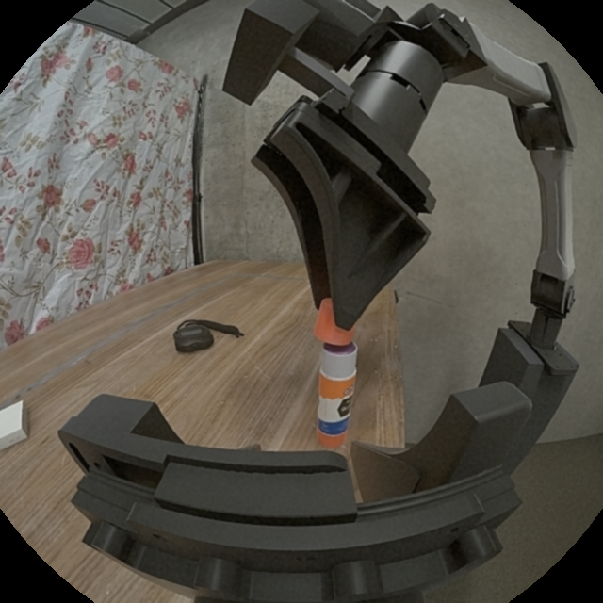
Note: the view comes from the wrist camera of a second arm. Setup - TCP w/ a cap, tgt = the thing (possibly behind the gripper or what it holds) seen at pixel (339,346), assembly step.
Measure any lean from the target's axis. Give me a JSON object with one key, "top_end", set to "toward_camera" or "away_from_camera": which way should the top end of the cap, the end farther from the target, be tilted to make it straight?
{"top_end": "toward_camera"}
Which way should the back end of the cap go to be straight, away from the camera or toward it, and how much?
Toward the camera, 6 degrees.
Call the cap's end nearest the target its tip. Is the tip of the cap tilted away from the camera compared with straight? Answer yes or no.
no
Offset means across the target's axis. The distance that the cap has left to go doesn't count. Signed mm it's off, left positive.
5.9 mm
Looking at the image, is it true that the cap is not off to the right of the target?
Yes
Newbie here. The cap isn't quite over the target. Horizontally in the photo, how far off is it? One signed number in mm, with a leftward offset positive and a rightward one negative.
+5.9 mm
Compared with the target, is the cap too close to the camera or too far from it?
Too far
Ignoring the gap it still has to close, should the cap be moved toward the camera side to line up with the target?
Yes
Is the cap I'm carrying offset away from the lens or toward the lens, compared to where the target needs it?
It's offset away from the lens.
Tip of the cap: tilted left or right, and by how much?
Left by 11°
